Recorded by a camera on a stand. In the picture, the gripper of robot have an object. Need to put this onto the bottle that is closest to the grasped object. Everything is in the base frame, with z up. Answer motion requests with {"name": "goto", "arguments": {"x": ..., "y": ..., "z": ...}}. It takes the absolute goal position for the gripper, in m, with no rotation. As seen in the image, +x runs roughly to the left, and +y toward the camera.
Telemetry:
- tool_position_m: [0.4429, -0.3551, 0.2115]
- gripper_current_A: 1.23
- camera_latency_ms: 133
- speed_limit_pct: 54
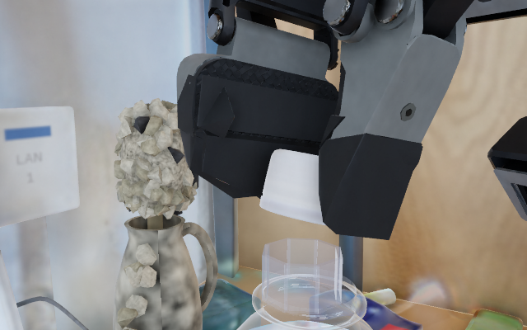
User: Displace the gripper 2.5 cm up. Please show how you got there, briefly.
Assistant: Now at [0.4429, -0.3551, 0.2115]
Move by [0.0000, 0.0000, 0.0250]
x: 0.4429 + 0.0000 = 0.4429
y: -0.3551 + 0.0000 = -0.3551
z: 0.2115 + 0.0250 = 0.2365
So: {"name": "goto", "arguments": {"x": 0.4429, "y": -0.3551, "z": 0.2365}}
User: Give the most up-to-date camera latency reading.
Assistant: 133 ms
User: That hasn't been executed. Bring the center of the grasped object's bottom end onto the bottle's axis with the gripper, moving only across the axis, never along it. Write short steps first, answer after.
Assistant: Now at [0.4429, -0.3551, 0.2115]
Move by [0.0018, 0.0018, 0.0000]
x: 0.4429 + 0.0018 = 0.4447
y: -0.3551 + 0.0018 = -0.3533
z: 0.2115 + 0.0000 = 0.2115
So: {"name": "goto", "arguments": {"x": 0.4447, "y": -0.3533, "z": 0.2115}}
